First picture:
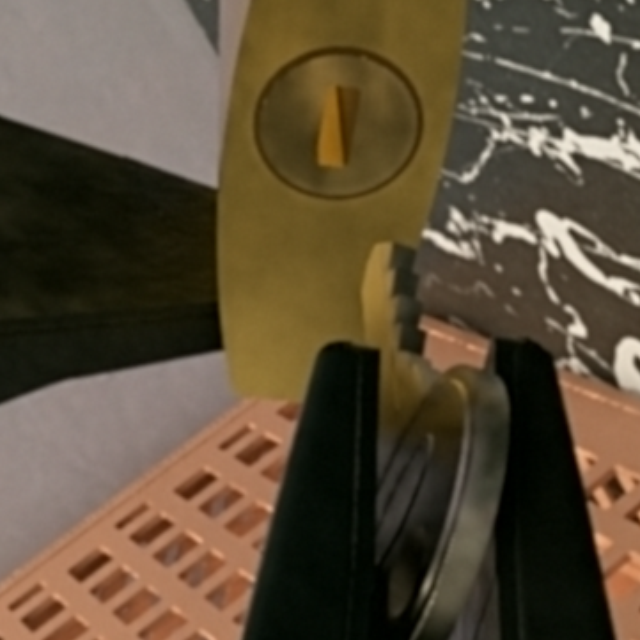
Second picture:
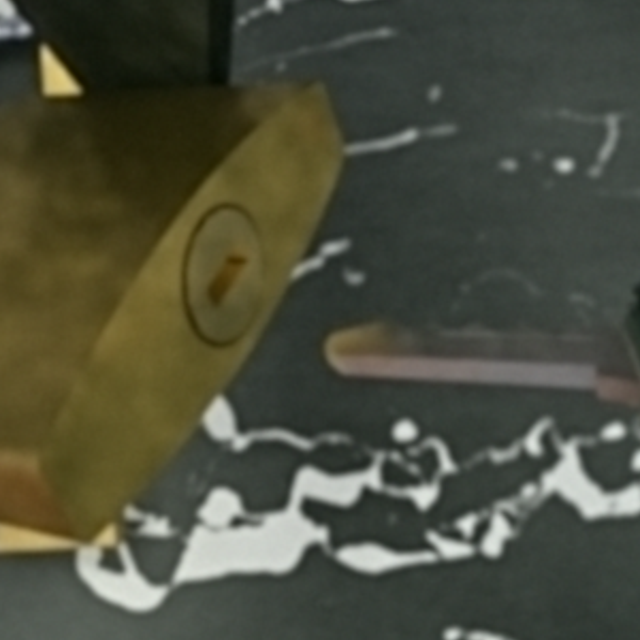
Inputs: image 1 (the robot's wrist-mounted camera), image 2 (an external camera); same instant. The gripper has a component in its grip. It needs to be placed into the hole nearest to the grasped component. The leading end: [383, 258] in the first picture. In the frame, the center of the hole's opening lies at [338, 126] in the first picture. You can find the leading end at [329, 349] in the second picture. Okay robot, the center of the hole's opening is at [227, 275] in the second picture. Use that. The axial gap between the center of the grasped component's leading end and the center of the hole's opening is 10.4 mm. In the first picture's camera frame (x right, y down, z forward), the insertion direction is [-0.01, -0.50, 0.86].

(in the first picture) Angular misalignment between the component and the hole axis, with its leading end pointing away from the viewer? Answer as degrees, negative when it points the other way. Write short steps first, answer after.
Leading end at [383, 258]
30 mm back along its center line: [411, 512]
If it were straight, that would be at [418, 534]
The difference has a component of 21.3 px toward the viewer
At about 14.82 px/mm, that's 21.3 / 14.82 = 1.4 mm
Its back end leans asin(1.4 / 30) = 3° that way, so its leading end points away from the viewer
Answer: +3
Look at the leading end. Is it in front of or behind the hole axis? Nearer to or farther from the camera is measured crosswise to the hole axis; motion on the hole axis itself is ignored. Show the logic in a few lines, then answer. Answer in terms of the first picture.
The first picture: leading end at [383, 258], hole at [338, 126]
The second picture: leading end at [329, 349], hole at [227, 275]
Let g be the gap along the axis, d the offset away from the first picture's camera, and s the offset to the right in the first picture
s ≈ 2.0 mm
In the first picture it looks 9.0 mm out along the axis: 0.45 g + 0.89 d - 0.01 s = 9.0
In the second picture it looks 8.1 mm out along the axis: 0.83 g - 0.29 d + 0.47 s = 8.1
Solving: g = 10.3 mm, d = 4.9 mm
Answer: Behind
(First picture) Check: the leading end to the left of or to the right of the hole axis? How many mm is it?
Right, 2.0 mm
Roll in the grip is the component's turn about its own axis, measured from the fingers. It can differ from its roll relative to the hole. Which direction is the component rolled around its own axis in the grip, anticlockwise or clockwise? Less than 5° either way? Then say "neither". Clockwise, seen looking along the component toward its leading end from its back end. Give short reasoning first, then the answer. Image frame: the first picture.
Across its leading end, its midline runs from [369, 254] to [396, 262]
Square in the fingers, that would run from [369, 256] to [397, 259]
So it's rolled about 12° clockwise
Answer: Clockwise
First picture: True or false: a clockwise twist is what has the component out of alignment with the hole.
True
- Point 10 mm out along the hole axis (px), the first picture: [345, 194]
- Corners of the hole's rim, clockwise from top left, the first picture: [328, 83], [362, 87], [348, 167], [315, 164]
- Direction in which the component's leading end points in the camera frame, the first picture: [0.00, -0.46, 0.89]
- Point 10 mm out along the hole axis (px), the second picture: [334, 280]
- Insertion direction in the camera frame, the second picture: [-0.87, 0.02, 0.50]
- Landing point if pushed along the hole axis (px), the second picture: [217, 339]
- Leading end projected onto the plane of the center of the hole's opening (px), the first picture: [373, 184]
